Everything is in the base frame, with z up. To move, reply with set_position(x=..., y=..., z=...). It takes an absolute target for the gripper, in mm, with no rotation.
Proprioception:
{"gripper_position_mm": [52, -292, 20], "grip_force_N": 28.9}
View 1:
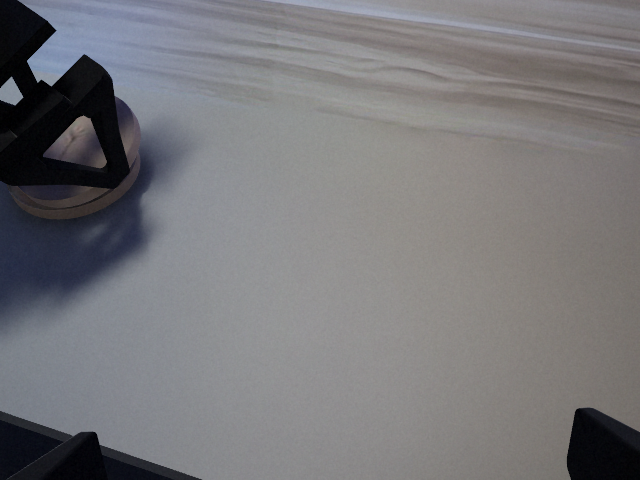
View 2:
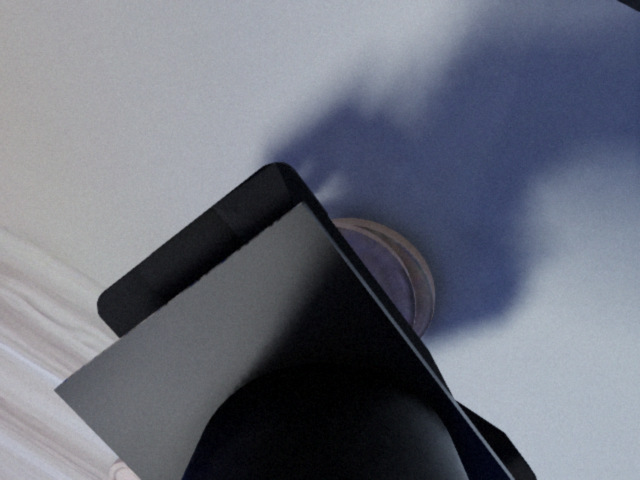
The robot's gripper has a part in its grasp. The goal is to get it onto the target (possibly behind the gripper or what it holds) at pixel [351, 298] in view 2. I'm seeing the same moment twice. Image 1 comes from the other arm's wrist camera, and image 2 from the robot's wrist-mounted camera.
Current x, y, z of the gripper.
[52, -292, 20]
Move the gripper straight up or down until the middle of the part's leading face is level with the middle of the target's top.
set_position(x=52, y=-292, z=10)
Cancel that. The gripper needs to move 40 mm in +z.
set_position(x=52, y=-292, z=60)
